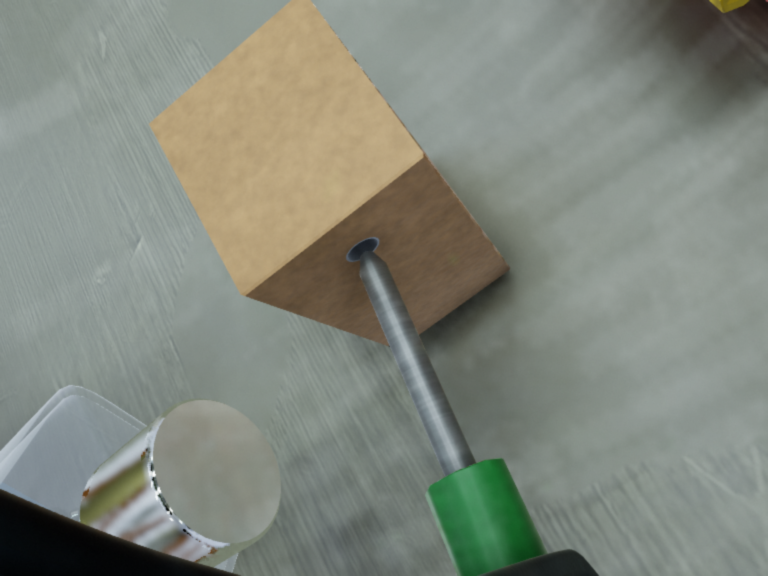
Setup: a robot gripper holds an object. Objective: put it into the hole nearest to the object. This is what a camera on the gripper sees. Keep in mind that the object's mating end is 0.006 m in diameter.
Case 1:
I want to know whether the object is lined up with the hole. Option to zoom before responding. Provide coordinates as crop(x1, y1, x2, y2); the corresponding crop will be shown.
crop(290, 220, 470, 400)
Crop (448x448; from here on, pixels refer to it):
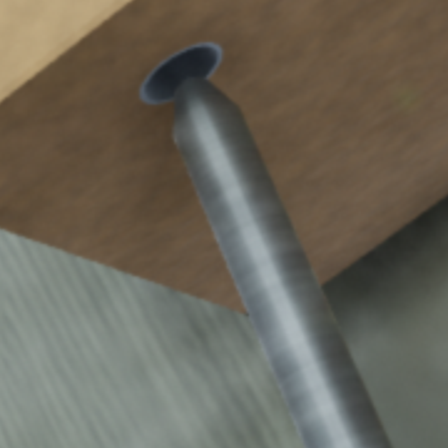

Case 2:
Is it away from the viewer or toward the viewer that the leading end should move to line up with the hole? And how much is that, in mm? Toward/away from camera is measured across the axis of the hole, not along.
0.3 mm toward

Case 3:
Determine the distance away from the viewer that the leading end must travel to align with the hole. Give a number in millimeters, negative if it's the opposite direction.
-0.3

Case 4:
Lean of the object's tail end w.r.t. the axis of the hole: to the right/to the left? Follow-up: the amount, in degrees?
8.0° left

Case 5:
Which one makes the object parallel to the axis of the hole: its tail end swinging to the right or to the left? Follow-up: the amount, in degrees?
8.0° right

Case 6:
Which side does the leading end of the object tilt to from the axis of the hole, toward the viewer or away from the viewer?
Away

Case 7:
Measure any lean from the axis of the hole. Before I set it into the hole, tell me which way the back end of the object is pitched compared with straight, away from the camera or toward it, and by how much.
Toward the camera by 5.1°

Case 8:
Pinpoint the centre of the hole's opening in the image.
(181, 73)

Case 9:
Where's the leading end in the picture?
(190, 84)

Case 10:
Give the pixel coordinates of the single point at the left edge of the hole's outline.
(145, 96)

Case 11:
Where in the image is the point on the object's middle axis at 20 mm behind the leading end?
(280, 291)

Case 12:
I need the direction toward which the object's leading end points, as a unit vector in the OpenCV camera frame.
[-0.36, -0.82, 0.44]

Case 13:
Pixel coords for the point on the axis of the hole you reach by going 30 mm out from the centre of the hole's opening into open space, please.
(374, 373)

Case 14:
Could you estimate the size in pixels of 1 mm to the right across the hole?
12.0

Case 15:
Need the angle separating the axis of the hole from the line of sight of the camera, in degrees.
64.9

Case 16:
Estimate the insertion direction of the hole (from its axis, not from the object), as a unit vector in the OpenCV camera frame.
[-0.50, -0.78, 0.36]

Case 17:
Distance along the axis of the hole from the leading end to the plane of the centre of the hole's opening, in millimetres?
1.2 mm
